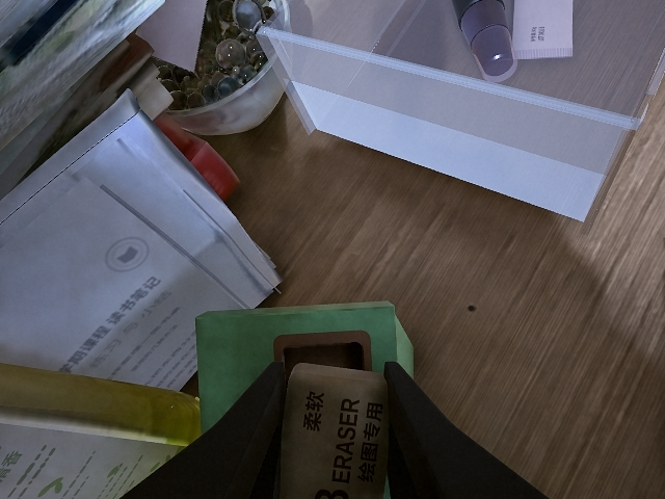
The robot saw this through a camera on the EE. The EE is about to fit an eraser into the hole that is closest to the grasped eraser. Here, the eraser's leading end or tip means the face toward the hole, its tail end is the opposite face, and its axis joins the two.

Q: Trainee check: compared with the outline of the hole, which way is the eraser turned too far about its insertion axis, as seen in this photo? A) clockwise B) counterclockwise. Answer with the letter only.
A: A

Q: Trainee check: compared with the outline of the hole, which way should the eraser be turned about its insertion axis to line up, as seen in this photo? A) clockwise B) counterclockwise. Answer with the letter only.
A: B

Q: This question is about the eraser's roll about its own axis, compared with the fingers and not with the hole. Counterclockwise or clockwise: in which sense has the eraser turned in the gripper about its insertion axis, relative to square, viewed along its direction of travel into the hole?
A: Clockwise

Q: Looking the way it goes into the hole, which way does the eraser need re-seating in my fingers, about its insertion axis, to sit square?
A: Counterclockwise

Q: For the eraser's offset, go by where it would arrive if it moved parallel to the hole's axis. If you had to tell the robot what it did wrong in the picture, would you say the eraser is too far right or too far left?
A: I'd say it's too far right.

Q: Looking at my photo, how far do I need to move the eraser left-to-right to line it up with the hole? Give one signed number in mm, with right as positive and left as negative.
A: -1.7 mm

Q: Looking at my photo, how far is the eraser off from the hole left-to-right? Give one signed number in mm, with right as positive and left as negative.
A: +1.7 mm
